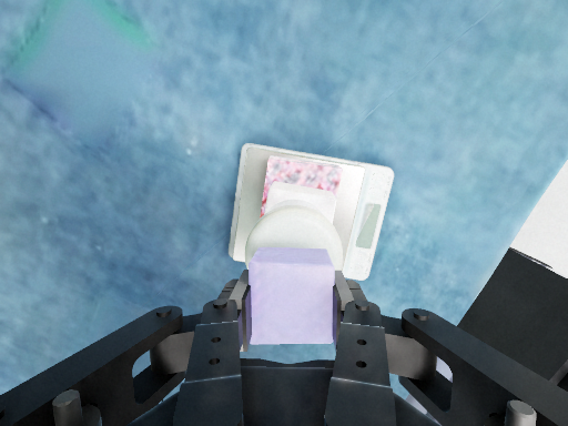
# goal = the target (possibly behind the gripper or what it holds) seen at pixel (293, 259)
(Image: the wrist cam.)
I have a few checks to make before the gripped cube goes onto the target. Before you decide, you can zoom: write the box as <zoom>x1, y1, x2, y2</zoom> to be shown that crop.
<zoom>220, 170, 450, 400</zoom>
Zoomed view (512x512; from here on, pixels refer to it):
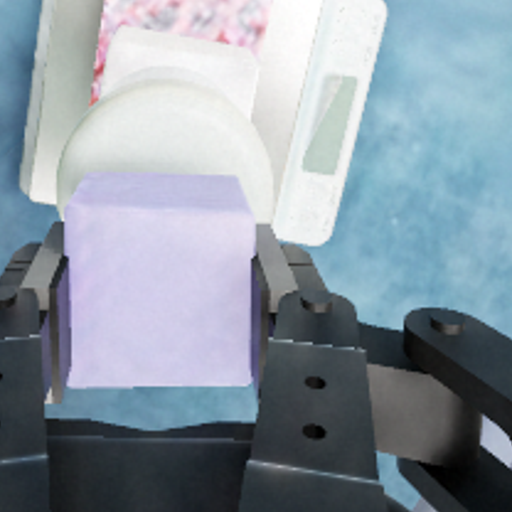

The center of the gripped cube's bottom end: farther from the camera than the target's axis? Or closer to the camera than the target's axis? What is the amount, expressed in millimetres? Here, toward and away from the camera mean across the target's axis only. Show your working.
Leading end at x=162, y=242, target at x=163, y=199
Gap along the axis ≈ 3.1 mm
Pushed straight on, it lands at x=162, y=236
Its miss has a component of 37.4 px farther from the camera
Scale that way ≈ 3.76 px/mm
Offset = 37.4 / 3.76 = 9.9 mm
Answer: farther, 9.9 mm

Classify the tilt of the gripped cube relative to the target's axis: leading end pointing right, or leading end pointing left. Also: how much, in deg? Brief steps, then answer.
Leading end at x=162, y=242
30 mm back along its center line: x=160, y=290
If it were straight, that would be at x=160, y=308
The difference has a component of 0.5 px left
At about 4.96 px/mm, that's 0.5 / 4.96 = 0.1 mm
Its rear end leans asin(0.1 / 30) = 0° that way
Answer: 0 degrees

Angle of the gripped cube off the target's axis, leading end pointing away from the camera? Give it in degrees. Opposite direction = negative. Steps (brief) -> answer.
Leading end at x=162, y=242
30 mm back along its center line: x=160, y=290
If it were straight, that would be at x=160, y=308
The difference has a component of 16.8 px closer to the camera
At about 4.47 px/mm, that's 16.8 / 4.47 = 3.8 mm
Its rear end leans asin(3.8 / 30) = 7° that way, so its leading end points farther from the camera
Answer: 7
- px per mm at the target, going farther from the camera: 3.8
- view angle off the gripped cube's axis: 18 degrees
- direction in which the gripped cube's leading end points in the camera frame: [0.04, -0.11, 0.99]
